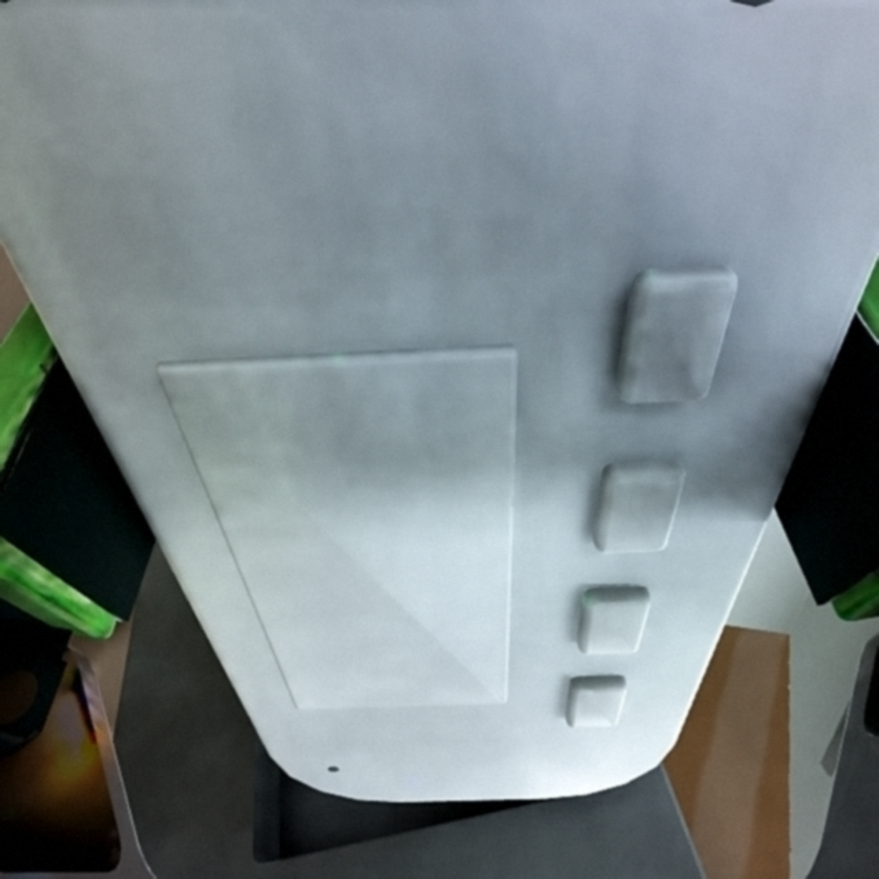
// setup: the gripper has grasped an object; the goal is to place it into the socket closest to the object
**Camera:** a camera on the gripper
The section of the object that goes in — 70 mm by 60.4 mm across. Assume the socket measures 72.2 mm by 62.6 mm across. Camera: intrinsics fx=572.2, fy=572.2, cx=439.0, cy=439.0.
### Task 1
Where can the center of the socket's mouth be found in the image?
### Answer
(402, 679)
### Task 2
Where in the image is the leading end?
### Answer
(466, 660)
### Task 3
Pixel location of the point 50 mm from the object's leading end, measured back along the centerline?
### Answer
(458, 506)
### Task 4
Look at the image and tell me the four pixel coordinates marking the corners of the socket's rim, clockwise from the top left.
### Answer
(258, 589), (511, 543), (584, 792), (252, 866)
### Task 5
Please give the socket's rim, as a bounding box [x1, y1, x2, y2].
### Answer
[252, 543, 584, 866]
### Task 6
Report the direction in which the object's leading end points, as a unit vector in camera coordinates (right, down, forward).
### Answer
[0.06, 0.79, 0.61]
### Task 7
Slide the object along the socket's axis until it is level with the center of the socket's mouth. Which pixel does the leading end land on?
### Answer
(466, 675)
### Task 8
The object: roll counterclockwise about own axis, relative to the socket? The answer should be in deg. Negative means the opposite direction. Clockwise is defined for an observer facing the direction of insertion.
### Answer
-10
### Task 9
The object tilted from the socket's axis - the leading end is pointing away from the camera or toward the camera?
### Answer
Toward
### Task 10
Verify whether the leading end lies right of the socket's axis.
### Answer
Yes
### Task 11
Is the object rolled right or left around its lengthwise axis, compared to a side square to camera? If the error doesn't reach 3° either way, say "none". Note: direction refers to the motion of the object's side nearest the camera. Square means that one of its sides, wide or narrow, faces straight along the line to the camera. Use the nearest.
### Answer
none
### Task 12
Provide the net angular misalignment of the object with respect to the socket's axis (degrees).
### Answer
13°
